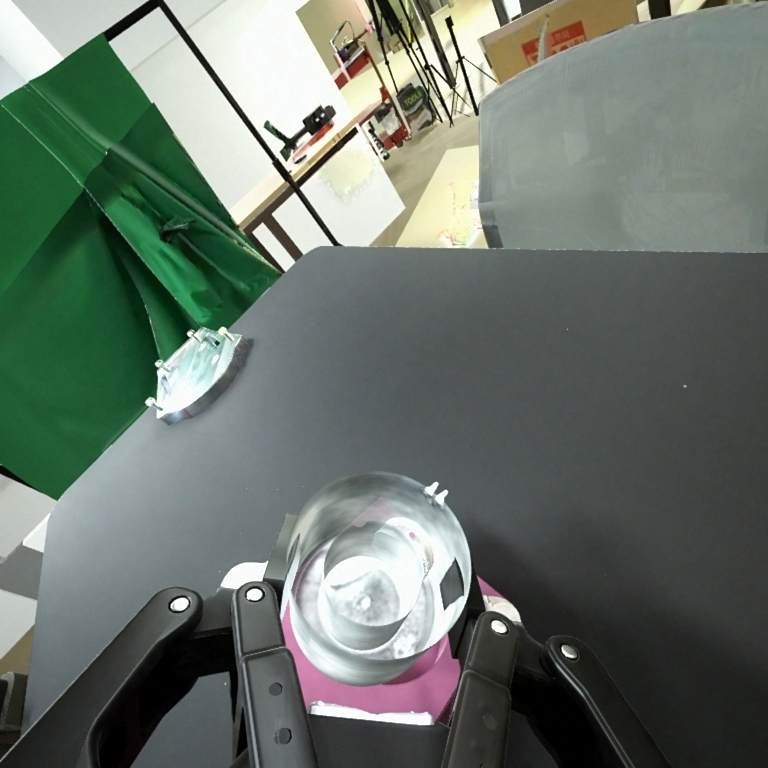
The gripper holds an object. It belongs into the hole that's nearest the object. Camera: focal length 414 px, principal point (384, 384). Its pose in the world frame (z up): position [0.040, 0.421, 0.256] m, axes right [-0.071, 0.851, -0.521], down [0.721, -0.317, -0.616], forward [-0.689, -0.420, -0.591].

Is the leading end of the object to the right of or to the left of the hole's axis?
left
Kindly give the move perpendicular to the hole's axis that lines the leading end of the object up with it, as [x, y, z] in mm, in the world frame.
[-8.0, 9.2, -8.9]
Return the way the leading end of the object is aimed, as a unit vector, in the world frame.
[0.02, -0.65, -0.76]
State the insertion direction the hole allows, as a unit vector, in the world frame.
[0.14, -0.62, -0.77]
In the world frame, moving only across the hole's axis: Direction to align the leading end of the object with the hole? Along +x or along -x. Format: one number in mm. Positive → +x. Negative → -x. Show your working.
Move right ≈ 10.6 mm, along [0.22, 0.78, -0.59]
Move to the far side ≈ 10.7 mm, along [-0.97, 0.09, -0.24]
x: 10.6 × 0.22 + 10.7 × -0.97 = -8.0 mm
=> -8.0
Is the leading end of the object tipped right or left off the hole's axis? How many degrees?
left, 3 degrees
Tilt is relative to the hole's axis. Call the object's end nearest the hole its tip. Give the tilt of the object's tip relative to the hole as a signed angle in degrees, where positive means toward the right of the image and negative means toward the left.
-3°
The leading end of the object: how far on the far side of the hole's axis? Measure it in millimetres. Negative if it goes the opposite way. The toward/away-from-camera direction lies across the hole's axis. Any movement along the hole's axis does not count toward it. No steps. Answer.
-10.7
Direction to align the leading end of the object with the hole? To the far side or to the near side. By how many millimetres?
far side, 10.7 mm
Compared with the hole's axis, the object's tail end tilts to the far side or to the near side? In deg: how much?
near side, 6 degrees
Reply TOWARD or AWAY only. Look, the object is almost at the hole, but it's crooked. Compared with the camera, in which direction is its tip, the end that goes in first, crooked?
AWAY
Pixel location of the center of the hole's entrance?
(386, 607)
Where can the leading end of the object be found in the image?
(363, 600)
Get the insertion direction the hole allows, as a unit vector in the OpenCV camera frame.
[-0.14, 0.77, 0.62]
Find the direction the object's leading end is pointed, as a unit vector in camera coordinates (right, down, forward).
[-0.15, 0.69, 0.71]
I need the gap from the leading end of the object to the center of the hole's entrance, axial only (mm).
23.5 mm
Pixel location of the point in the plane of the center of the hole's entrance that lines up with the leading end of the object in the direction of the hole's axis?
(357, 623)
